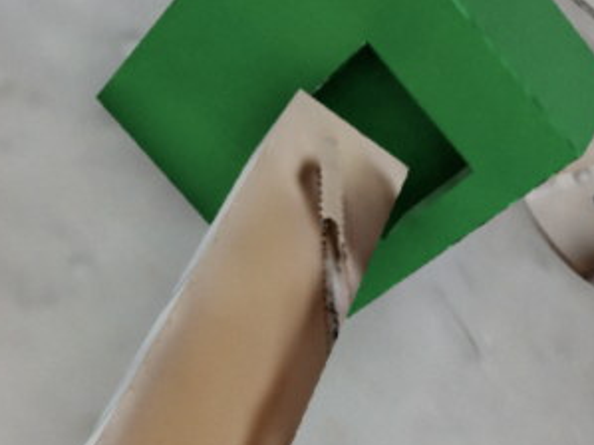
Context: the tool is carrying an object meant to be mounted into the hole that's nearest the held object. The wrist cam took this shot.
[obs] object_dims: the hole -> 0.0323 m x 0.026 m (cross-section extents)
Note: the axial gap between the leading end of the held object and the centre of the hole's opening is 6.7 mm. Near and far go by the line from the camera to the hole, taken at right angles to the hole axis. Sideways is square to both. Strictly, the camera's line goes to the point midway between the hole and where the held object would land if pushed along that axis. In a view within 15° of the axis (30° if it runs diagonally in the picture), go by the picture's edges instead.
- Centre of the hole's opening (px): (375, 146)
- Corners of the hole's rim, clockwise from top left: (281, 122), (366, 40), (474, 171), (383, 240)
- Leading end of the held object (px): (329, 160)
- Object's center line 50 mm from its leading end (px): (235, 327)
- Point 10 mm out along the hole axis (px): (355, 167)
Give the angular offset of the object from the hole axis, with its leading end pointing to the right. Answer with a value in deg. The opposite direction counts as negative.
-10
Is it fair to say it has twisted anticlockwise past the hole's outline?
Yes
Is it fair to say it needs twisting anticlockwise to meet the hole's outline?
No
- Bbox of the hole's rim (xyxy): [281, 40, 474, 240]
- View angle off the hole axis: 32 deg
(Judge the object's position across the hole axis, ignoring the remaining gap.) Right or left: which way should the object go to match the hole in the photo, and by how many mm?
Right, 4.7 mm
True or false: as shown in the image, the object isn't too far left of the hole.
False
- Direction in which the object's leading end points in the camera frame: [0.38, -0.73, 0.56]
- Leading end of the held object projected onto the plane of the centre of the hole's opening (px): (342, 146)
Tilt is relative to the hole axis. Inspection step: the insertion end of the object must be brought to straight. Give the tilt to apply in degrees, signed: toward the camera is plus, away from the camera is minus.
-5°
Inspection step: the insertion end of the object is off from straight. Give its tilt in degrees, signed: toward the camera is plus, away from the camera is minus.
5°
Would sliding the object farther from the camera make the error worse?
Yes
